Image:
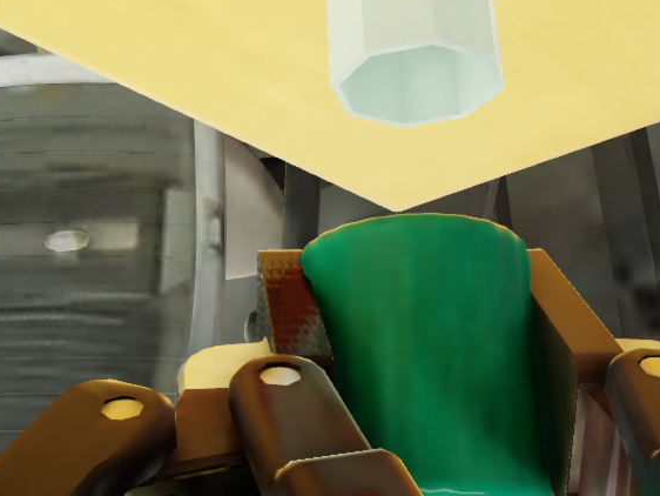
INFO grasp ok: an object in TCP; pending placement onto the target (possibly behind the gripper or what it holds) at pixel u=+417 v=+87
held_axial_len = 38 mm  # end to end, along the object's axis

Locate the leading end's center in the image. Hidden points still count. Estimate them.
(410, 252)
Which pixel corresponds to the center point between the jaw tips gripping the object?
(395, 305)
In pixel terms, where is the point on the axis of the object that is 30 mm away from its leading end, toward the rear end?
(424, 453)
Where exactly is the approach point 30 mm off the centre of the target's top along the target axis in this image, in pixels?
(432, 257)
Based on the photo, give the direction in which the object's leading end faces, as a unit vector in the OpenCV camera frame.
[0.00, -0.90, 0.43]
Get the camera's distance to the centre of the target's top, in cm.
18.0 cm
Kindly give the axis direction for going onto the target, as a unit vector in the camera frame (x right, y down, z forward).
[-0.01, -0.90, 0.44]
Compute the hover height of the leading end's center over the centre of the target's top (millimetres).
30 mm
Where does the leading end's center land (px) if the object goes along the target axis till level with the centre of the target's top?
(396, 82)
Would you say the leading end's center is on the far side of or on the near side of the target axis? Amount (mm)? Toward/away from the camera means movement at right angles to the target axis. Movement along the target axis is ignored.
Near side, 2 mm
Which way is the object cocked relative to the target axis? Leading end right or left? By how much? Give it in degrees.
Right, 1°
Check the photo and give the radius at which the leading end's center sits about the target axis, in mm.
4 mm
